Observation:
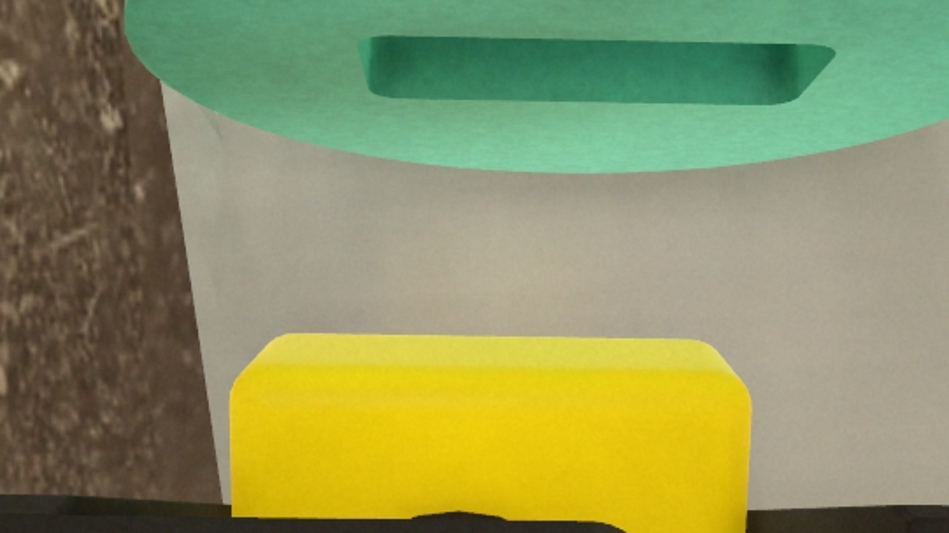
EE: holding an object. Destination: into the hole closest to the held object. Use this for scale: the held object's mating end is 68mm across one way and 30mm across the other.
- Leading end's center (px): (493,350)
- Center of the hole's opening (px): (591,73)
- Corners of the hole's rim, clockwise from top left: (353,34), (845,45), (791,105), (371,98)
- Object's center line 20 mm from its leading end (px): (490,490)
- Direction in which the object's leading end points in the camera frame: [0.02, -0.99, -0.17]
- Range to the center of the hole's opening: 19.7 cm
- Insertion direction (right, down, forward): [0.01, -0.99, 0.12]
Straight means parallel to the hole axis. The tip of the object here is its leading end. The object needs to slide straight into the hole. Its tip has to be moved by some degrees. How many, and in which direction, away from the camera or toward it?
17 degrees, away from the camera.
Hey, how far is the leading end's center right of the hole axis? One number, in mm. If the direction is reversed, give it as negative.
-14
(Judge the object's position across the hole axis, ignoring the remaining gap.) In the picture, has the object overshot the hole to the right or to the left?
It has overshot to the left.
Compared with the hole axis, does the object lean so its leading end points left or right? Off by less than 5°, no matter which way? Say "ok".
ok
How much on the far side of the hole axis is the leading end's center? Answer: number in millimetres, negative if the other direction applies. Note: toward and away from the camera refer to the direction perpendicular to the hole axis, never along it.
-13
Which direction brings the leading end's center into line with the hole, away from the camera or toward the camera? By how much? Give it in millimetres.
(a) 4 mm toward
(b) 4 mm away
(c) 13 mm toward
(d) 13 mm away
d
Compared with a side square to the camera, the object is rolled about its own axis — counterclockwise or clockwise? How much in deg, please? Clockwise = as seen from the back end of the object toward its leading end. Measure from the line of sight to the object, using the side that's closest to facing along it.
0°
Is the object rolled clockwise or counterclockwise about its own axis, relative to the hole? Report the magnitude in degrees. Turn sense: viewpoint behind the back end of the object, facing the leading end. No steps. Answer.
Counterclockwise, 1°
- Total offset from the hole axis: 19 mm
